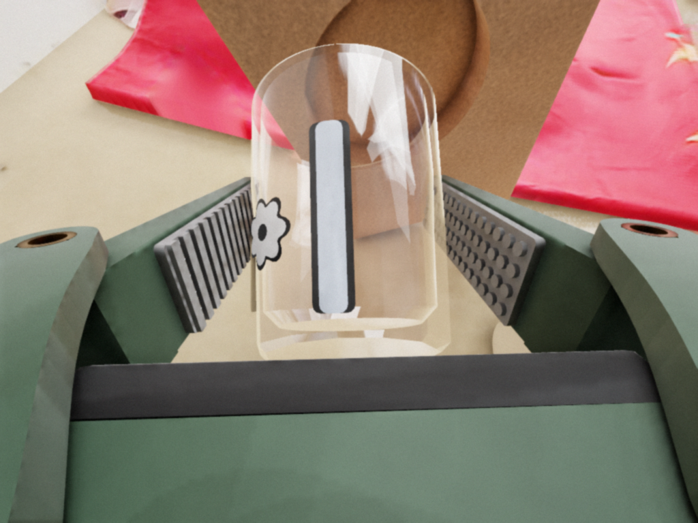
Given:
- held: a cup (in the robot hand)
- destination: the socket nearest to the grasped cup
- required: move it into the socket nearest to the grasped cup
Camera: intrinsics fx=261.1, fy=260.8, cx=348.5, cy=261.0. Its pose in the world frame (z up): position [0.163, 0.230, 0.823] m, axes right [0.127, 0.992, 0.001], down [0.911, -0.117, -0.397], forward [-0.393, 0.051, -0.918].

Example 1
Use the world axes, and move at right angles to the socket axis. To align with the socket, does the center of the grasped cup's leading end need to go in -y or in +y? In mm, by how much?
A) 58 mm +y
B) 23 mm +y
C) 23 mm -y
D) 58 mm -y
B
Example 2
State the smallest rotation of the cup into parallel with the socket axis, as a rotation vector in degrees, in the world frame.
[0, -15, 5]
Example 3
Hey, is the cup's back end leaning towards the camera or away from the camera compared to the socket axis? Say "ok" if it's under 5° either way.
Away
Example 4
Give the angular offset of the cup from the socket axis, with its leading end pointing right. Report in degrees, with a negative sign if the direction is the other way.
9
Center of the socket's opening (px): [394, 98]
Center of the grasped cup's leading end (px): [344, 125]
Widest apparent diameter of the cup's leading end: 183 px
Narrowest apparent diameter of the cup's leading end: 128 px
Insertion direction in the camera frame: [-0.13, -0.91, 0.39]
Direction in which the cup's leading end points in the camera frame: [-0.03, -0.99, 0.15]
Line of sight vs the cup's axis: 54°
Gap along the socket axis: 13 mm
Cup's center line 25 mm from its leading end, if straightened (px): [352, 174]
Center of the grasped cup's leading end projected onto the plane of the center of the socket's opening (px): [340, 103]
